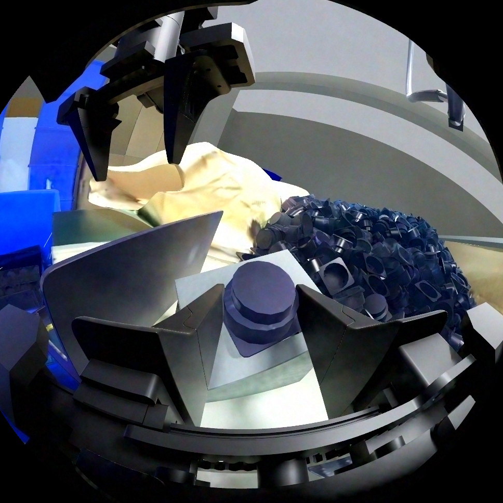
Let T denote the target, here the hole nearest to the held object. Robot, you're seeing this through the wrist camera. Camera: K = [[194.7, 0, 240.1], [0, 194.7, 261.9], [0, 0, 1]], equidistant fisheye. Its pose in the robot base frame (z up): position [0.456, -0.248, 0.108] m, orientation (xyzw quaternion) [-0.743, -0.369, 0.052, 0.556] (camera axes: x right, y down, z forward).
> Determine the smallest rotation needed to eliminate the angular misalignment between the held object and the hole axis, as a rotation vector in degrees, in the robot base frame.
[1, 0, 0]

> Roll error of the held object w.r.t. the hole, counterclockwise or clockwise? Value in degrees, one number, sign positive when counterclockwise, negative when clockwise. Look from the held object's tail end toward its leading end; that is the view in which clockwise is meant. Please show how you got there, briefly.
Across its leading end, its midline runs from (226, 328) to (287, 301)
Matched to the hole, that would run from (225, 325) to (289, 303)
So it's rolled about 5° counterclockwise
Final answer: 5

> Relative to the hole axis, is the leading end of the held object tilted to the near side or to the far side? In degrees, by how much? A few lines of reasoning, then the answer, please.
Leading end at (258, 314)
20 mm back along its center line: (262, 295)
If it were straight, that would be at (261, 295)
The difference has a component of 0.4 px to the far side
At about 1.55 px/mm, that's 0.4 / 1.55 = 0.3 mm
Its tail end leans asin(0.3 / 20) = 1° that way, so its leading end points to the near side
Final answer: near side, 1°

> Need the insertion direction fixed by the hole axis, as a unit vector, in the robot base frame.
[0.00, 0.48, -0.88]

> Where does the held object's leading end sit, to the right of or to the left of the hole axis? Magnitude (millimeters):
right, 2.7 mm

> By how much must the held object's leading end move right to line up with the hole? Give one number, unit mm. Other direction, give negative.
-2.7

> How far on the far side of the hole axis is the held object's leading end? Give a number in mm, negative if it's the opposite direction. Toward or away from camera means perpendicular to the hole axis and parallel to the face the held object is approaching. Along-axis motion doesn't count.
-2.2

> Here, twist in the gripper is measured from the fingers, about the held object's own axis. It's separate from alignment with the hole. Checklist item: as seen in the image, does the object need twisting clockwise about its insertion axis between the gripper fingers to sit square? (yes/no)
Yes

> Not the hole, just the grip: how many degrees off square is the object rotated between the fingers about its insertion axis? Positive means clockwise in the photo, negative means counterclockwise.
-27°
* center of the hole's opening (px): (254, 311)
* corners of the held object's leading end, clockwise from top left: (212, 300), (270, 278), (306, 326), (243, 360)
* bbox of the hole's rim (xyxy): [206, 273, 307, 360]
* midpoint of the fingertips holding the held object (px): (258, 292)
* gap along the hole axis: 0.9 mm
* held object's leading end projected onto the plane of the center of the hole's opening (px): (258, 315)
